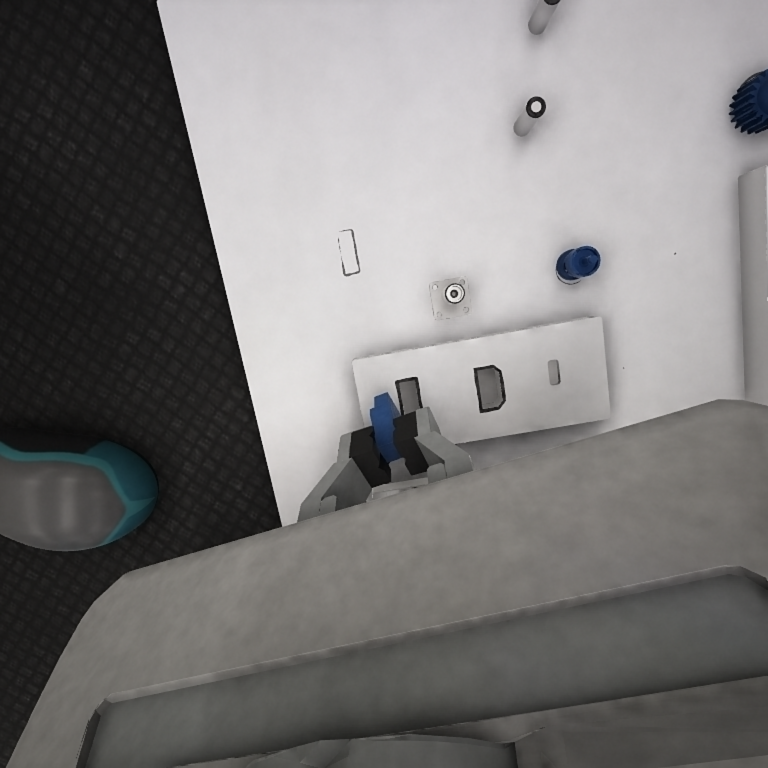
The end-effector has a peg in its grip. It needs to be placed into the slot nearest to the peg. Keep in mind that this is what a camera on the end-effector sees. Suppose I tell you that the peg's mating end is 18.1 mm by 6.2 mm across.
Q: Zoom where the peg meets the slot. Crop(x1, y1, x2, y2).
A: crop(340, 340, 470, 470)
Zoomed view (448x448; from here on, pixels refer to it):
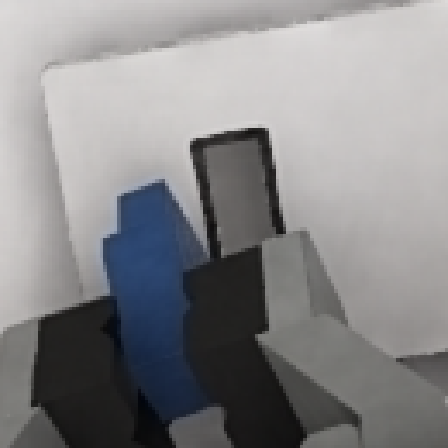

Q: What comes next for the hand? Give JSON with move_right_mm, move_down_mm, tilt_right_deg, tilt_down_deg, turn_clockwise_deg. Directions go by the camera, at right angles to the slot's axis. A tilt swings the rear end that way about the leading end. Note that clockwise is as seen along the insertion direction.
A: {"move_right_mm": 9.5, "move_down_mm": -0.7, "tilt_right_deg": -3, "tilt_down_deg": -27, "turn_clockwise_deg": 15}

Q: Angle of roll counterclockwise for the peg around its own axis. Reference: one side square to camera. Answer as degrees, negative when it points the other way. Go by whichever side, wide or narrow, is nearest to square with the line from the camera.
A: 21.5

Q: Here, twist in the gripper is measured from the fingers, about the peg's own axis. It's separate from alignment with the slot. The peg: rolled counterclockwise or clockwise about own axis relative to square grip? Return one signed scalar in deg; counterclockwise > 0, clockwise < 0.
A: 1.4

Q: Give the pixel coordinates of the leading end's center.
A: (170, 238)

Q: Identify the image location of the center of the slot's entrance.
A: (242, 212)

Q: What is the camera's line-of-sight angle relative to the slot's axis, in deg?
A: 12.6°

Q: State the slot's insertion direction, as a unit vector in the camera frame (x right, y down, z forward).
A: [0.02, -0.17, 0.98]

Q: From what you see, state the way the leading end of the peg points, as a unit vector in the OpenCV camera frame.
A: [-0.03, -0.60, 0.80]

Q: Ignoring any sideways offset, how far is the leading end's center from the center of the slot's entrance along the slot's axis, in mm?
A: Hard to tell when looking along the axis: roughly 0 to 20 mm. A look from the side would settle it.

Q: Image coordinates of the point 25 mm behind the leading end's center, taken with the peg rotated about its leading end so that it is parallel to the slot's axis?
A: (168, 292)

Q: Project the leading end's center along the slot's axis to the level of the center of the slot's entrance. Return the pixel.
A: (171, 217)
